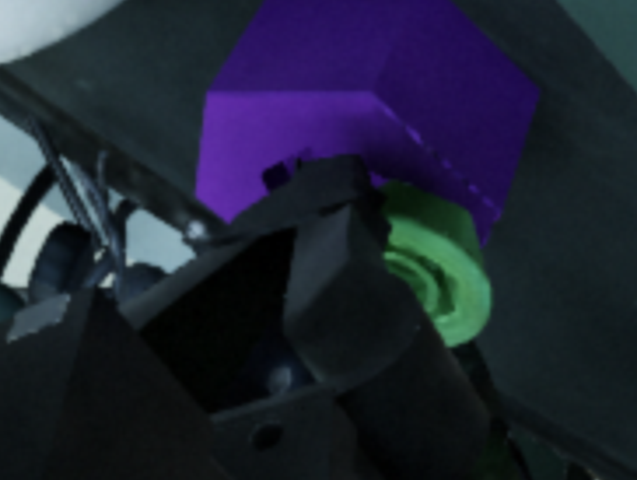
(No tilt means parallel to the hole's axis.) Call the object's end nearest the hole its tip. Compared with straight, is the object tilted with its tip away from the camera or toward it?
It's tilted with its tip away from the camera.
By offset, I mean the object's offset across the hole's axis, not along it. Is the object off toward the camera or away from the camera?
toward the camera
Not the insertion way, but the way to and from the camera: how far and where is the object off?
4.9 mm too close to the camera
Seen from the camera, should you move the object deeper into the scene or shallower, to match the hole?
Deeper
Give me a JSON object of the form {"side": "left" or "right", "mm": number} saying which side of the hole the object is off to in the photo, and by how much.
{"side": "right", "mm": 15.1}
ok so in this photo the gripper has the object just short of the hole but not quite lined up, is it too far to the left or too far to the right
too far to the right
